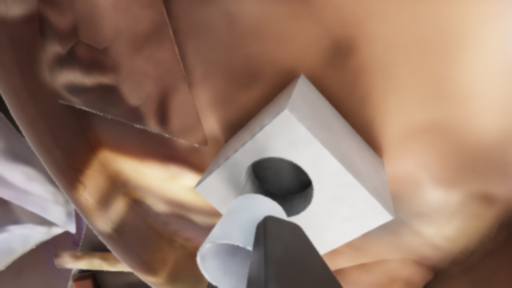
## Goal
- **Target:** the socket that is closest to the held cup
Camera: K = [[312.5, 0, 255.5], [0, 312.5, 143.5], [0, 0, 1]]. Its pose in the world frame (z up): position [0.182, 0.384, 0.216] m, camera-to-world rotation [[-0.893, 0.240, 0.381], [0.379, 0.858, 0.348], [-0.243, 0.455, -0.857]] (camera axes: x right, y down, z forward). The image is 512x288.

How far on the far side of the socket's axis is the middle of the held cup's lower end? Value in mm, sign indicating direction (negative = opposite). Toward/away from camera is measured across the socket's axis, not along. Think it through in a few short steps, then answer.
Leading end at (258, 216), socket at (276, 188)
Gap along the axis ≈ 5.2 mm
Pushed straight in, it lands at (262, 205)
Its miss has a component of 20.8 px away from the camera
Scale that way ≈ 2.58 px/mm
Offset = 20.8 / 2.58 = 8.1 mm
Answer: 8.1

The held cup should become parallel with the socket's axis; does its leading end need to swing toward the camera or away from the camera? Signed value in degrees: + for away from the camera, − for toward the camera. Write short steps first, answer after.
If it were straight, the held cup would be seen about 43° from end-on
It's seen about 48° from end-on
Its rear end leans 48 - 43 = 5° away from the camera, so its leading end points toward the camera
Answer: 5

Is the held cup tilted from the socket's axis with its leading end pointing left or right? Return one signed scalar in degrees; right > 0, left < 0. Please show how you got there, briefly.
Leading end at (258, 216)
10 mm back along its center line: (248, 242)
If it were straight, that would be at (249, 240)
The difference has a component of 0.9 px left
At about 3.7 px/mm, that's 0.9 / 3.7 = 0.2 mm
Its rear end leans asin(0.2 / 10) = 1° that way, so its leading end points right
Answer: 1

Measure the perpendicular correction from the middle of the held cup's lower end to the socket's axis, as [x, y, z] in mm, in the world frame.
[-6.8, -5.0, 0.0]

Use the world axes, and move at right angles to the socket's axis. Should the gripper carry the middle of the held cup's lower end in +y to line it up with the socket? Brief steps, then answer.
Move right ≈ 2.4 mm, along [-0.80, 0.60, 0.00]
Move away from the camera ≈ -8.1 mm, along [0.60, 0.80, 0.00]
y: 2.4 × 0.6 + -8.1 × 0.8 = -5.0 mm
Answer: no

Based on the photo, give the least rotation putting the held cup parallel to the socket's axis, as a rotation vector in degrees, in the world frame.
[3, -4, 0]

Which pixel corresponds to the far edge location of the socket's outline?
(267, 215)
